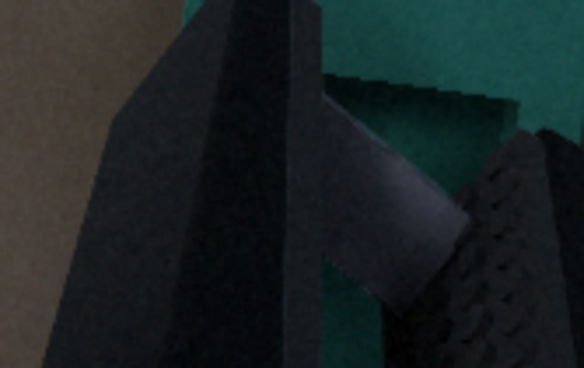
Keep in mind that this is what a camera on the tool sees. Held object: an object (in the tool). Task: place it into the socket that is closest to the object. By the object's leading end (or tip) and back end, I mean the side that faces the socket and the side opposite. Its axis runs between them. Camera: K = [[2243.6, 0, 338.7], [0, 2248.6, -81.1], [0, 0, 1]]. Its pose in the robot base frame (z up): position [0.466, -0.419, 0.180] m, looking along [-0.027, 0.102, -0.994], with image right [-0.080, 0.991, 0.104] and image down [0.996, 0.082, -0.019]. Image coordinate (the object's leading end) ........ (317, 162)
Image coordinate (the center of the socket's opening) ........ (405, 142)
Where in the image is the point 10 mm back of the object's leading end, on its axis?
(345, 193)
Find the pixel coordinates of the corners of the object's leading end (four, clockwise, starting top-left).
(266, 46), (438, 185), (366, 275), (191, 139)
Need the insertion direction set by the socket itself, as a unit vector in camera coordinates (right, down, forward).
[-0.10, 0.02, 0.99]
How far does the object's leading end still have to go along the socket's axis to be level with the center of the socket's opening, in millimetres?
Hard to tell when looking along the axis: probably 8 to 30 mm. A side view would help.
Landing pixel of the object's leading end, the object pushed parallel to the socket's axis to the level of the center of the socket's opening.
(297, 143)
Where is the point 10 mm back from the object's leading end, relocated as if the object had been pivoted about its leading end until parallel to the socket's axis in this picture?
(328, 173)
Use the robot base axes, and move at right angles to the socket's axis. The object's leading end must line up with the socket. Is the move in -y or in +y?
+y
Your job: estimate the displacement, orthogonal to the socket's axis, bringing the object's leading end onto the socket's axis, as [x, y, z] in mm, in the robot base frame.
[-0.8, 10.3, 0.0]
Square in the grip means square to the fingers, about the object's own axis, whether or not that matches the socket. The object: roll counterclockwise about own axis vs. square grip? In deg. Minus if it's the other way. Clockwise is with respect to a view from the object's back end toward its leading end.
-7
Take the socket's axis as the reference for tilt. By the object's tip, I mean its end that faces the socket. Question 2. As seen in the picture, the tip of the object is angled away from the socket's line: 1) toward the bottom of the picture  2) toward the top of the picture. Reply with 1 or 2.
2
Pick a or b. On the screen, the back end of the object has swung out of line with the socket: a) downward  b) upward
a
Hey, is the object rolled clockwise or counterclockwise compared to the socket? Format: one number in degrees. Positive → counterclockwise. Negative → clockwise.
-31
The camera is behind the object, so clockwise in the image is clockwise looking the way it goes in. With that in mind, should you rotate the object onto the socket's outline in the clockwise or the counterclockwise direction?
Rotate it in the counterclockwise direction.
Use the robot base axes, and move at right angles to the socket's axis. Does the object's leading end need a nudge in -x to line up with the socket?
Yes
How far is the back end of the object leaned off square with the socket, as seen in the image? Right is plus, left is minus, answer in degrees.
8°
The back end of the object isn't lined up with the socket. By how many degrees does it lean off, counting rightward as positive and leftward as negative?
+8°
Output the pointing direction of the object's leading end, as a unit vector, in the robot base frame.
[-0.15, -0.15, -0.98]
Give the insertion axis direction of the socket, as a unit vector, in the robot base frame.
[0.00, 0.00, -1.00]
